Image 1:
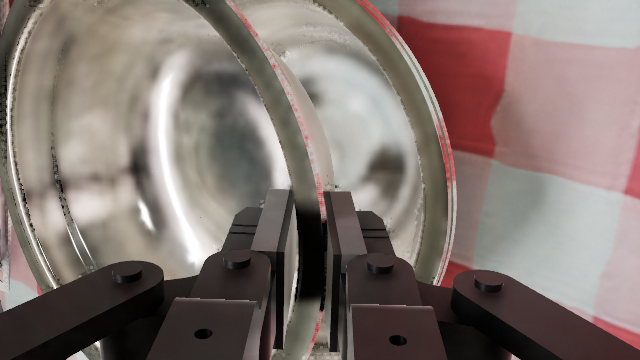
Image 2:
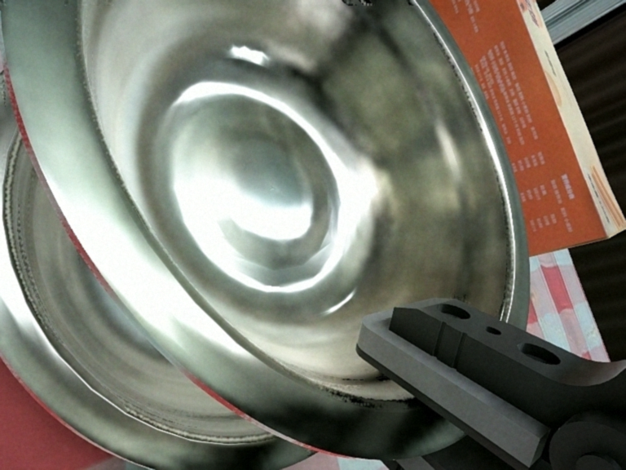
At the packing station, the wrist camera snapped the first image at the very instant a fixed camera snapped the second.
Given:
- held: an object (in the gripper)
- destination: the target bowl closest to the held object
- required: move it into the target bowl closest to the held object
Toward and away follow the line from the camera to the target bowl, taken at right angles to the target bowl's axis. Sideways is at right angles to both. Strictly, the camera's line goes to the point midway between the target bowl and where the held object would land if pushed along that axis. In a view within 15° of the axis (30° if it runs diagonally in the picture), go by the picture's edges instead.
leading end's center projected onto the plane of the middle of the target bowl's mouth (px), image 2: [265, 192]

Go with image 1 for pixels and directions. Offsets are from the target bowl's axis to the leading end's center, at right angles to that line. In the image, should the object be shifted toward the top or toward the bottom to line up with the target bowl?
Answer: Toward the bottom

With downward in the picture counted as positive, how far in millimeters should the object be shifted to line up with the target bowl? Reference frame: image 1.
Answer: +6.5 mm
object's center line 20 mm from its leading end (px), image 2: [311, 162]
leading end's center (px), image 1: [236, 162]
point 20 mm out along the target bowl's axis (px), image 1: [215, 192]
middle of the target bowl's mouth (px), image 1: [259, 175]
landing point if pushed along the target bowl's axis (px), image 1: [241, 160]

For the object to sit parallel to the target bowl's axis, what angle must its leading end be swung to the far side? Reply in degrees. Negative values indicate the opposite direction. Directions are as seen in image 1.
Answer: 0
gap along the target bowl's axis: 2.2 mm
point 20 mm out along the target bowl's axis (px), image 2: [302, 192]
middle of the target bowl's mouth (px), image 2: [261, 217]

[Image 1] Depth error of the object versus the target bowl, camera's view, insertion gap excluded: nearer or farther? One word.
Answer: farther

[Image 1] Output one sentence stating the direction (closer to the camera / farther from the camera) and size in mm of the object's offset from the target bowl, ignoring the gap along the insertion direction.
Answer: The object is 5.6 mm farther from the camera.

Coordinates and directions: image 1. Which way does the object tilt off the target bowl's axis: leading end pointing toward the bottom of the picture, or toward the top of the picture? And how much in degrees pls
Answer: 0 deg
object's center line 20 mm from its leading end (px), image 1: [190, 177]
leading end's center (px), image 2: [269, 190]
